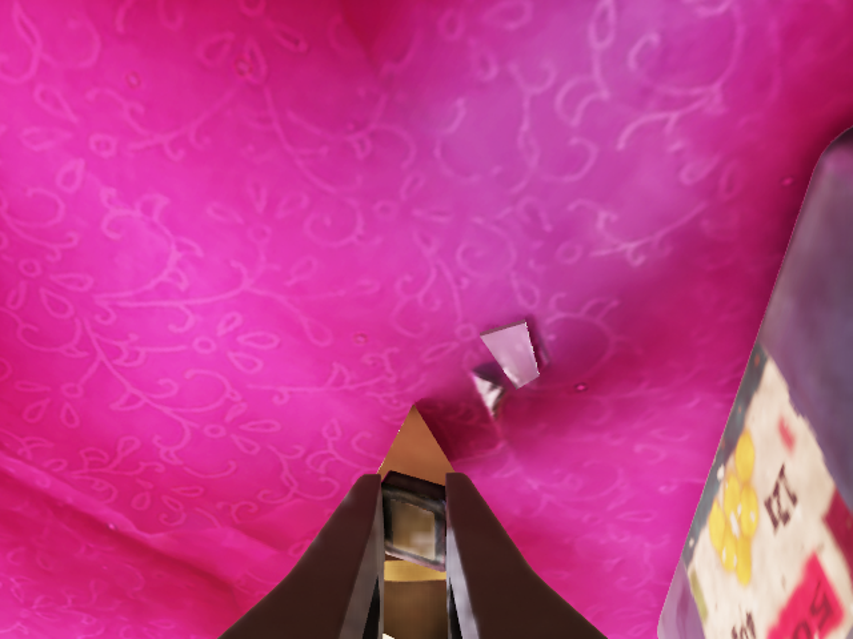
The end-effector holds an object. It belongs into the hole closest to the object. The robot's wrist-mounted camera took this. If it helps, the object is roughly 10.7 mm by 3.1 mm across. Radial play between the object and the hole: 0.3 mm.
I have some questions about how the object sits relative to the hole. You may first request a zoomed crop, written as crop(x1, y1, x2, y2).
crop(360, 470, 500, 610)
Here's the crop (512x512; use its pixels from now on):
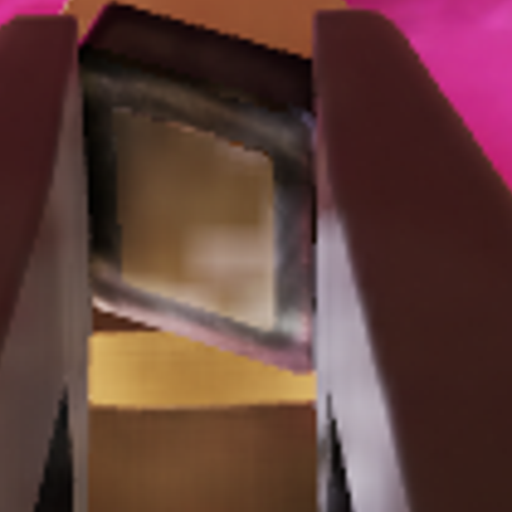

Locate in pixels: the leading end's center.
[212, 320]

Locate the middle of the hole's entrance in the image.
[218, 366]

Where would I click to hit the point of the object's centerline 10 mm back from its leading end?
[208, 157]

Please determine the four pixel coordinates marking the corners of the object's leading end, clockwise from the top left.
[113, 259], [341, 332], [317, 385], [85, 308]

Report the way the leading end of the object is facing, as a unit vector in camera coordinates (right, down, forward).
[0.01, 0.84, 0.55]

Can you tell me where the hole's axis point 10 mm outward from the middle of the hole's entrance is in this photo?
[216, 210]

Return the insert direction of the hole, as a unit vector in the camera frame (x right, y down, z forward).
[0.00, 0.82, 0.57]

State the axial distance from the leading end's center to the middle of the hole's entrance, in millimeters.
2.2

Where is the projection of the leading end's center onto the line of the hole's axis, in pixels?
[218, 334]

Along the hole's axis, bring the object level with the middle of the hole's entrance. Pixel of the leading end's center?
[213, 353]

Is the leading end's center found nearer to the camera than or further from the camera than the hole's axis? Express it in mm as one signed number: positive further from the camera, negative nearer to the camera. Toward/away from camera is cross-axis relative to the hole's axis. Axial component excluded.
0.7

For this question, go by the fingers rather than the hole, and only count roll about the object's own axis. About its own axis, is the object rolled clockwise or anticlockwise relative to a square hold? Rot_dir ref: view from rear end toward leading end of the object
clockwise

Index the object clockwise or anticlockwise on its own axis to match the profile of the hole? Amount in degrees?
24.7° anticlockwise

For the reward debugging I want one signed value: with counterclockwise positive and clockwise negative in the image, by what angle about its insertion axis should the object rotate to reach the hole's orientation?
24.7°

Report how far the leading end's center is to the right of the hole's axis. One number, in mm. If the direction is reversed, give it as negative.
-0.2
